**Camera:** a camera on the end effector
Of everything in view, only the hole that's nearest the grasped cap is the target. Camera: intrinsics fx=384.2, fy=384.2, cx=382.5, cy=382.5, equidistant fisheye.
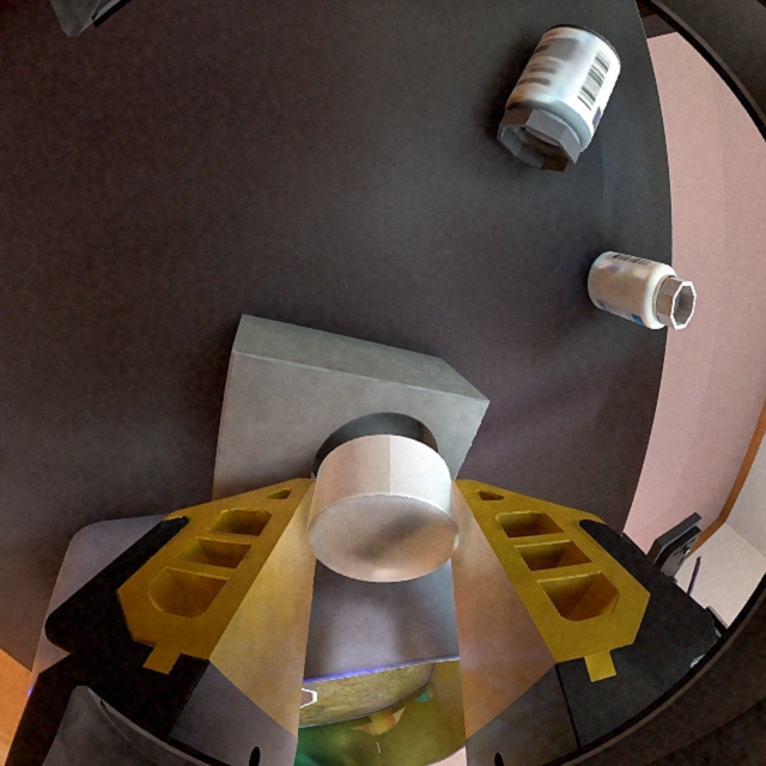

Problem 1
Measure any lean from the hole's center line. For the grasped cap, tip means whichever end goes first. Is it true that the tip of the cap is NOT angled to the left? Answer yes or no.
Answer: yes
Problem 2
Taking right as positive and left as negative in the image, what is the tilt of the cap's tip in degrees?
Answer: 18°
